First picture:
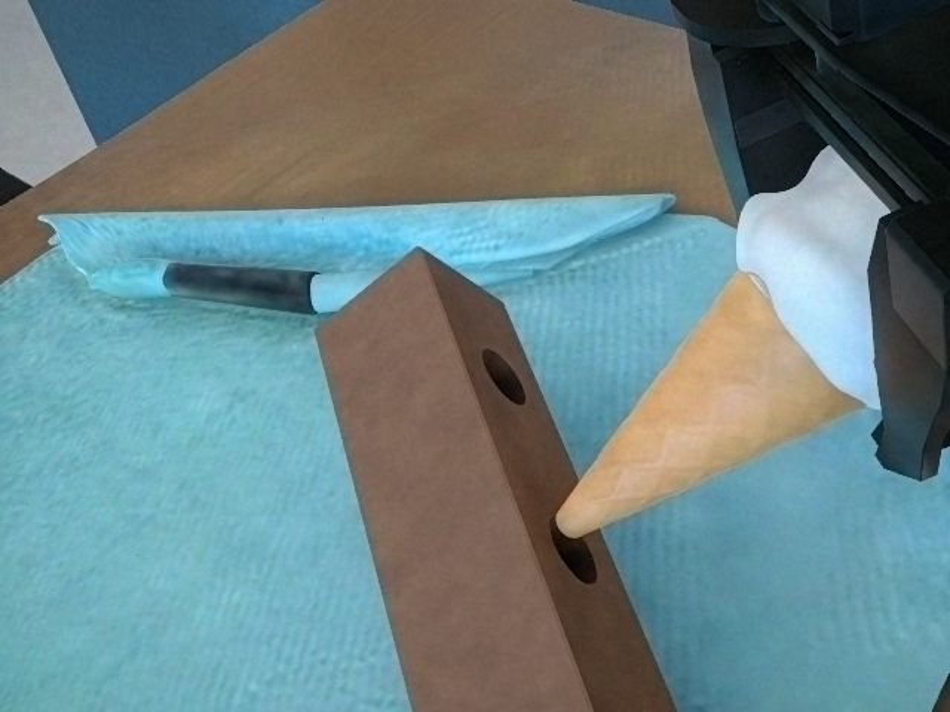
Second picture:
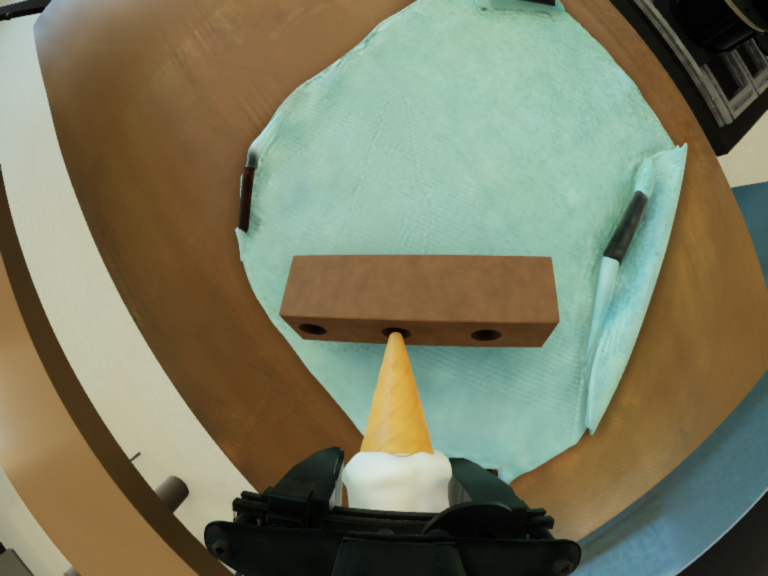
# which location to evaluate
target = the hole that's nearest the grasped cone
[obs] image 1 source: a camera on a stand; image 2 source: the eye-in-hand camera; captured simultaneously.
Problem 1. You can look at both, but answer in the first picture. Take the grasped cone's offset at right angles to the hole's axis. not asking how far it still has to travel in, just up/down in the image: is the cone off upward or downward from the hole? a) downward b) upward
b

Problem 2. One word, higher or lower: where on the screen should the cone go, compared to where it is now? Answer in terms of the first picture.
lower

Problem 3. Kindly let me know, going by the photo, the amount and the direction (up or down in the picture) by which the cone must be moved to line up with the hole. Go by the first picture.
Down, 4.1 mm

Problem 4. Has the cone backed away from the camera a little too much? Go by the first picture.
No

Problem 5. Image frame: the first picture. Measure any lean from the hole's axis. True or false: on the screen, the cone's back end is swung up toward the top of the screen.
True

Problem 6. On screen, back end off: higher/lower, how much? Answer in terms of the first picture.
Higher, 6°
